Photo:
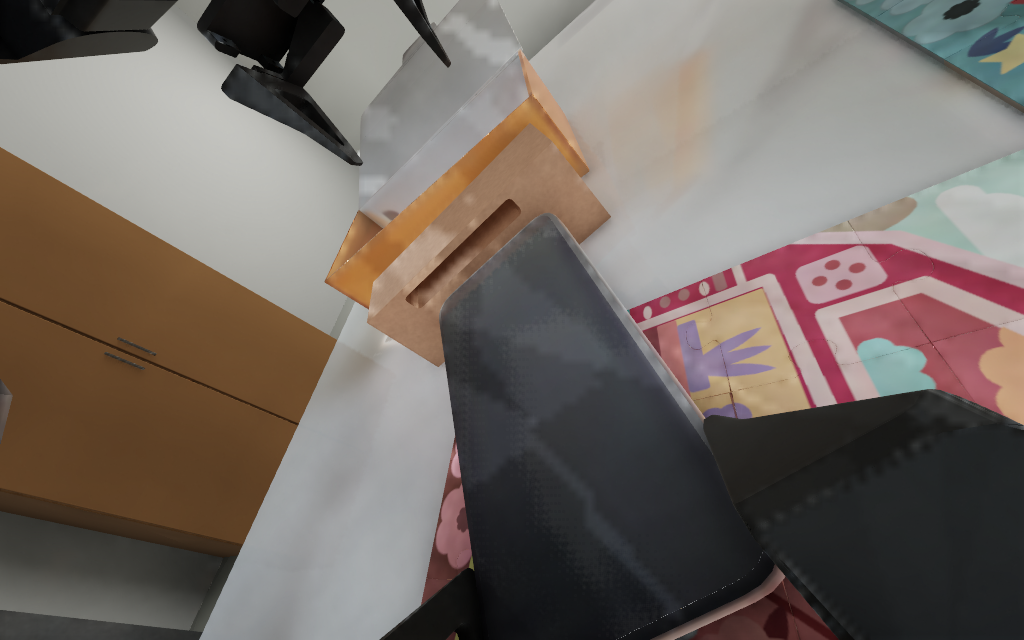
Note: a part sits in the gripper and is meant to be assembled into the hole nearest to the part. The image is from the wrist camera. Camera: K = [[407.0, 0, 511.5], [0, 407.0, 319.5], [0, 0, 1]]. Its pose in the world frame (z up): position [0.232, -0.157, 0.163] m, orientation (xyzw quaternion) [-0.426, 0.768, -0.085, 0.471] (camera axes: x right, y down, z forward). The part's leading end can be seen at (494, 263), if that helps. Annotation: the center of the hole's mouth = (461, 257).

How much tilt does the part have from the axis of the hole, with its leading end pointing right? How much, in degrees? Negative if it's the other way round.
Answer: -1.1

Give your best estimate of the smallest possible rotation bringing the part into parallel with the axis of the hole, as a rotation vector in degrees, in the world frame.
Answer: [0, 4, 1]

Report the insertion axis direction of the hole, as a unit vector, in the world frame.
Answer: [1.00, 0.00, 0.00]

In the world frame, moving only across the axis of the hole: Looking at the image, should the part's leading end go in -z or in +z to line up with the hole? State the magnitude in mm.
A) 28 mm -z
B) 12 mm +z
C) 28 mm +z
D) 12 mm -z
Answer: B

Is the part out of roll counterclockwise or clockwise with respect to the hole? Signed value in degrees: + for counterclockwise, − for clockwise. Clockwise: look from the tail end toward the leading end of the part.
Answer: -0.1

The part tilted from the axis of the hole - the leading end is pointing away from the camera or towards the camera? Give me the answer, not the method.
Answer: Towards

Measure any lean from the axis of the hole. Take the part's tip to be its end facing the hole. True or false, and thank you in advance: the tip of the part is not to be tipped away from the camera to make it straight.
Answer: False

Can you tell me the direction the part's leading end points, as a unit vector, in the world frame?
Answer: [1.00, -0.02, 0.06]
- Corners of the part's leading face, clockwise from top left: (443, 299), (538, 212), (549, 225), (456, 308)
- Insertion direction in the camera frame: [-0.19, -0.57, 0.80]
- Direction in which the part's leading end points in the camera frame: [-0.22, -0.62, 0.76]
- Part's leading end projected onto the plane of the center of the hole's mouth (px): (491, 254)
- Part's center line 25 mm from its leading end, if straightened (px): (502, 286)
